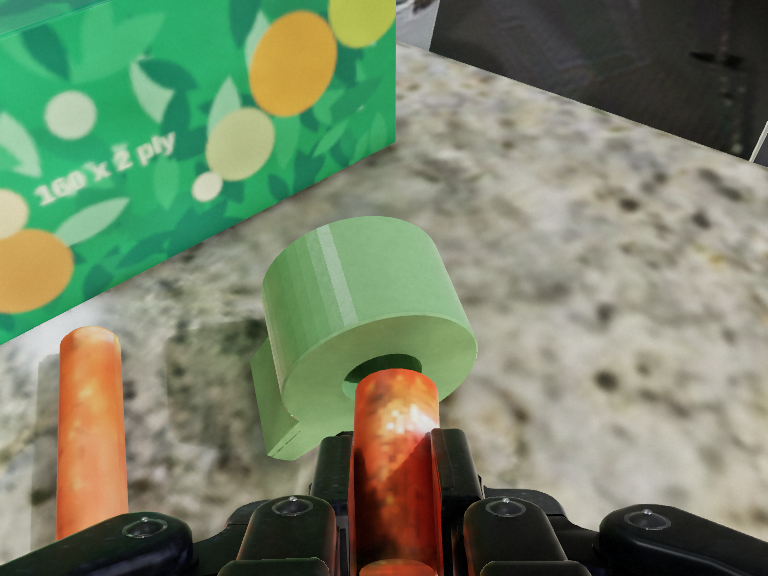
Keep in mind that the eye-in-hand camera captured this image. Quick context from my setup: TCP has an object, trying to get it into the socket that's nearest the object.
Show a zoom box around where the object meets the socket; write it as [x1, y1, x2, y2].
[120, 136, 560, 576]
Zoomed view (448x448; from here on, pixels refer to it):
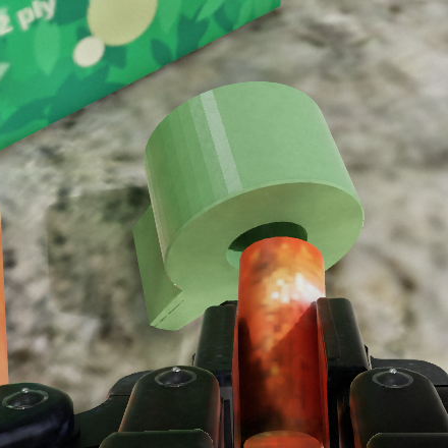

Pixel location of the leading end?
[281, 263]

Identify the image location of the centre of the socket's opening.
[267, 247]

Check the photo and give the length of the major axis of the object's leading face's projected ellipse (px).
85

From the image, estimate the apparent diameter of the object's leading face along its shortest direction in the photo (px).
50

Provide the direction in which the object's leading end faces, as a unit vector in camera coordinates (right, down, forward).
[0.01, -0.71, 0.71]

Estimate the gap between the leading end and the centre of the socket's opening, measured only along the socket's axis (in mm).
12.7

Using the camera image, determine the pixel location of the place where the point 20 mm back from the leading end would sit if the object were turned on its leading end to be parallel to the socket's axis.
[308, 345]

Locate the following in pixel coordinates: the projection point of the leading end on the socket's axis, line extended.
[281, 291]

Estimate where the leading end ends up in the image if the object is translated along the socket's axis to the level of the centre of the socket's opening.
[266, 217]

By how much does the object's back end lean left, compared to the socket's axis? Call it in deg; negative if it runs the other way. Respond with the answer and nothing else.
15

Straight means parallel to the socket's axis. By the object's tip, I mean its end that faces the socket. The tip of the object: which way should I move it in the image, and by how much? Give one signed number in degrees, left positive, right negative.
15°

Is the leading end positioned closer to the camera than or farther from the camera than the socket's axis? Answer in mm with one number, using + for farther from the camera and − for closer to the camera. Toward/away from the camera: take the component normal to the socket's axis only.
-12.9

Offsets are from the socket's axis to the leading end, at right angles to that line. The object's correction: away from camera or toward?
Away from the camera.

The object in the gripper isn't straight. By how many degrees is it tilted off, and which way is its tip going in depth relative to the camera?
8°, tip away from the camera
